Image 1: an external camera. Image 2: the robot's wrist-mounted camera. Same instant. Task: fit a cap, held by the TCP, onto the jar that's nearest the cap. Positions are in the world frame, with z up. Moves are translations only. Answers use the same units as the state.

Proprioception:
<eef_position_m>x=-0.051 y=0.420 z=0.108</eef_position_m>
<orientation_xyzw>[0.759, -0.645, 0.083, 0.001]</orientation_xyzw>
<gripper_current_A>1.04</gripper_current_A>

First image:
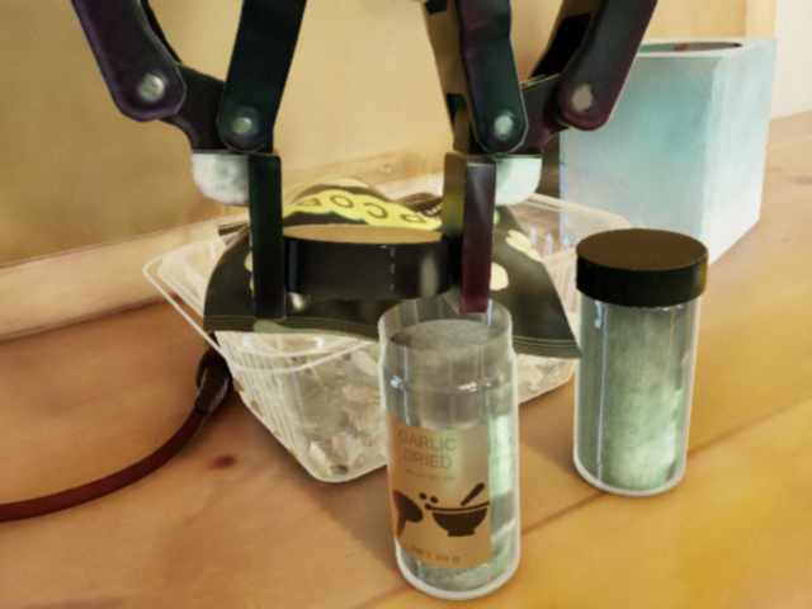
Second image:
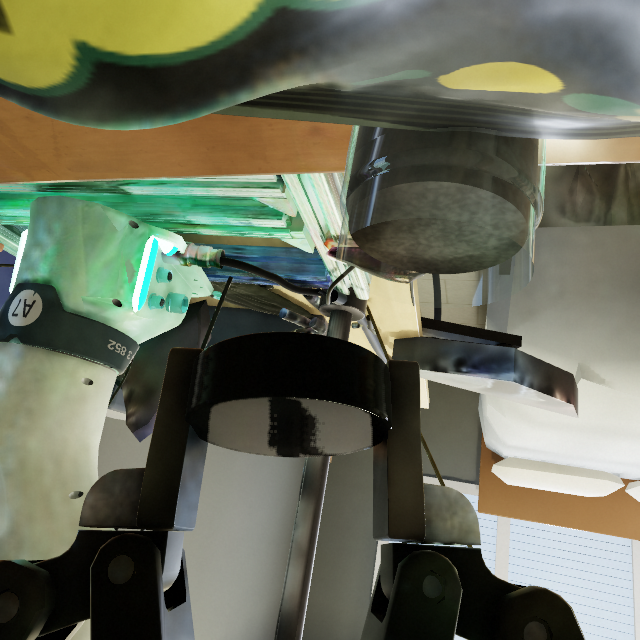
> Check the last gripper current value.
1.04 A
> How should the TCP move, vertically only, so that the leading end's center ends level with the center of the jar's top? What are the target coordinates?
x=-0.051 y=0.420 z=0.077
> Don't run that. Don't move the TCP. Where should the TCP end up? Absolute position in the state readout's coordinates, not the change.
x=-0.051 y=0.420 z=0.108
